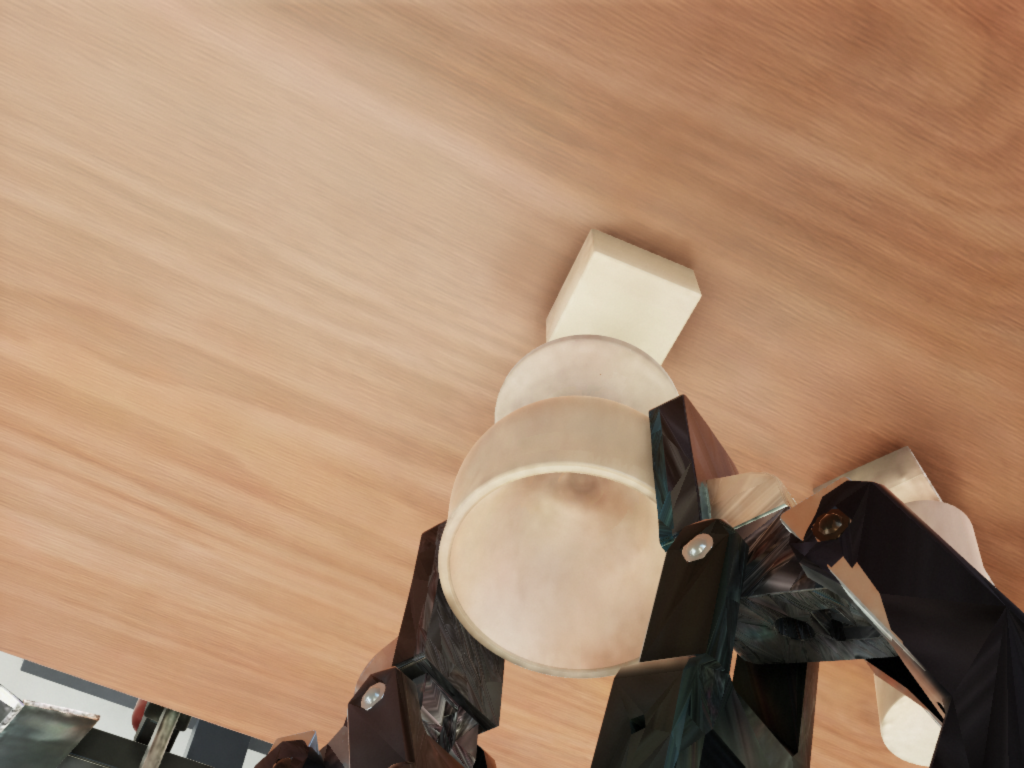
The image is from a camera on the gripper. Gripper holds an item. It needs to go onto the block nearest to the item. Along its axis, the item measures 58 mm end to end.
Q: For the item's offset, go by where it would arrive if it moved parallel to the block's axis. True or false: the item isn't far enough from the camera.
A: False
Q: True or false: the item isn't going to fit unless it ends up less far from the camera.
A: True
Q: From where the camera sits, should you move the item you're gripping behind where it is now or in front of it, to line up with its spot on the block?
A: In front
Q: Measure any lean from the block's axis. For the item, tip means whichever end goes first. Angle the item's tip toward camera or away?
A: toward
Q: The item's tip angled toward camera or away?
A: away
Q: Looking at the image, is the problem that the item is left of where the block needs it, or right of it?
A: It's left of it.
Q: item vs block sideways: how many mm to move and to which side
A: 10.1 mm, right
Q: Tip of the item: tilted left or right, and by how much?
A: Right by 5°
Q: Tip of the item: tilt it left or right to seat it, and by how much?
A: Left by 5°
